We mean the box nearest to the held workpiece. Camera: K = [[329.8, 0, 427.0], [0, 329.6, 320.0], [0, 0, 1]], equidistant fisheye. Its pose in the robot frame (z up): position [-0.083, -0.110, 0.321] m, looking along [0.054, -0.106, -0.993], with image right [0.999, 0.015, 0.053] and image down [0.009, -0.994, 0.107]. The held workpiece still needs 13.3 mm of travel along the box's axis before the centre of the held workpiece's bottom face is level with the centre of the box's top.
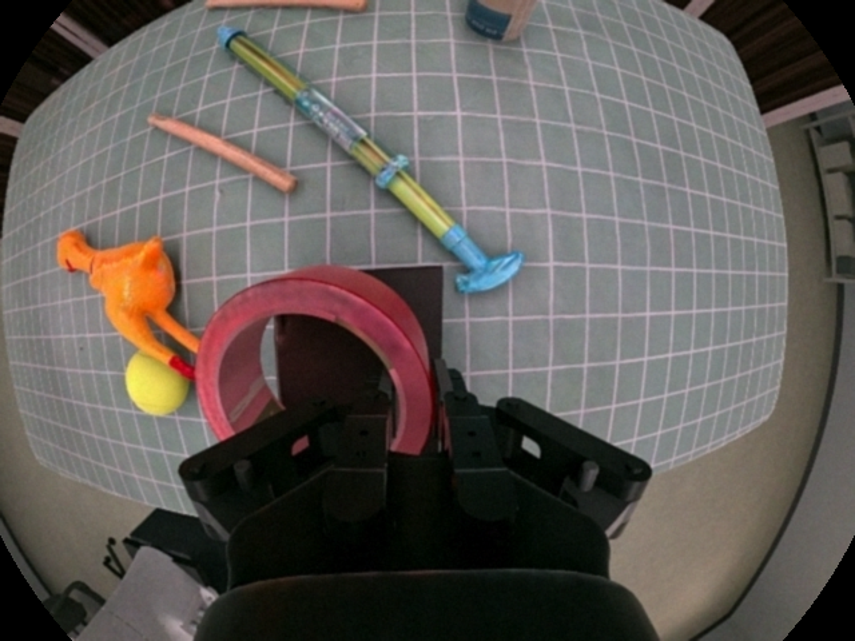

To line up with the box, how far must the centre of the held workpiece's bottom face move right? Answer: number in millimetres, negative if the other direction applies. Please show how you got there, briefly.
Leading end at [328, 365], box at [354, 371]
Gap along the axis ≈ 13.3 mm
Pushed straight on, it lands at [334, 360]
Its miss has a component of 19.9 px left
Scale that way ≈ 1.72 px/mm
Offset = 19.9 / 1.72 = 11.6 mm
So: +11.6

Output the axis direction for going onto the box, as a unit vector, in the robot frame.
[0.00, 0.00, -1.00]

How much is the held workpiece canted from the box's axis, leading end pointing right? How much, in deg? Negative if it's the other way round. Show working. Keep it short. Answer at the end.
Leading end at [328, 365]
30 mm back along its center line: [314, 393]
If it were straight, that would be at [312, 382]
The difference has a component of 0.3 px right
At about 2.12 px/mm, that's 0.3 / 2.12 = 0.1 mm
Its tail end leans asin(0.1 / 30) = 0° that way
So: 0

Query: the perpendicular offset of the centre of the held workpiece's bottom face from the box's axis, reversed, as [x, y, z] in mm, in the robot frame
[11.7, -6.0, 0.0]

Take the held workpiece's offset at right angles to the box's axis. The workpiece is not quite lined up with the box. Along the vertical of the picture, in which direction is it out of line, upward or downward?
Upward

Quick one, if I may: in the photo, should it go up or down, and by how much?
Down, 6.2 mm

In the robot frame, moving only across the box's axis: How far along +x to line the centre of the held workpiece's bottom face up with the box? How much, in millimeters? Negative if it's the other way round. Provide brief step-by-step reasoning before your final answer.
Move right ≈ 11.6 mm, along [1.00, 0.01, 0.00]
Move toward the bottom of the picture ≈ 6.2 mm, along [0.01, -1.00, 0.00]
x: 11.6 × 1.0 + 6.2 × 0.01 = 11.7 mm
So: +11.7

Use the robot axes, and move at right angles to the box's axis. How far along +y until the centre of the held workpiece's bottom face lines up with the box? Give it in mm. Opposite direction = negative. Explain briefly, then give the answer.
Move right ≈ 11.6 mm, along [1.00, 0.01, 0.00]
Move toward the bottom of the picture ≈ 6.2 mm, along [0.01, -1.00, 0.00]
y: 11.6 × 0.01 + 6.2 × -1.0 = -6.1 mm
So: -6.1

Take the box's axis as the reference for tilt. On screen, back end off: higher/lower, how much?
Lower, 10°

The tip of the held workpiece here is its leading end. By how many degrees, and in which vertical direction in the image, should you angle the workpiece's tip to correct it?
10° down

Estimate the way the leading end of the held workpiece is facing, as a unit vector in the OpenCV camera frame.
[-0.06, -0.28, 0.96]

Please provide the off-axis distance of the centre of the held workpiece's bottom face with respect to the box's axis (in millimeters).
13.1 mm
